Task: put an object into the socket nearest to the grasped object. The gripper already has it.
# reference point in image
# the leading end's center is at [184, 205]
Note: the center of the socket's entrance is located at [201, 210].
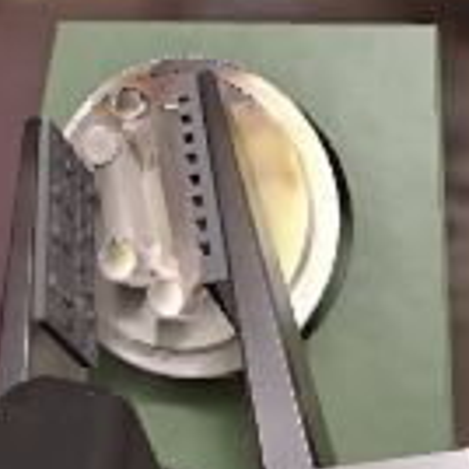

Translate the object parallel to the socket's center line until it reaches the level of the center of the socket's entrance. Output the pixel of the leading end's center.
[202, 214]
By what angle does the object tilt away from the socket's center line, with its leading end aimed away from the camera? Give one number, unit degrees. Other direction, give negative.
4
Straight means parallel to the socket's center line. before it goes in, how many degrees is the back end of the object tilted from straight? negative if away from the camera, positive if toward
+4°
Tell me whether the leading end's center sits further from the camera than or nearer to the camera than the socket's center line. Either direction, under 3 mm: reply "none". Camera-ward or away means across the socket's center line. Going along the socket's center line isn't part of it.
none
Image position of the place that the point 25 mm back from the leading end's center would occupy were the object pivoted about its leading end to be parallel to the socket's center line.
[147, 186]
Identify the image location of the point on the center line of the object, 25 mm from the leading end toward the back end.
[155, 192]
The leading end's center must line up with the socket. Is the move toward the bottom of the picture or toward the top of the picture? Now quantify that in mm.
Up, 0.8 mm
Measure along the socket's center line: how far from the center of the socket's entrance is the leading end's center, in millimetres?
Unclear at this size: about 8 to 28 mm. A closer look would settle it.
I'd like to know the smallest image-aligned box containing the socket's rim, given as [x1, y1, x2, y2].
[70, 71, 353, 378]
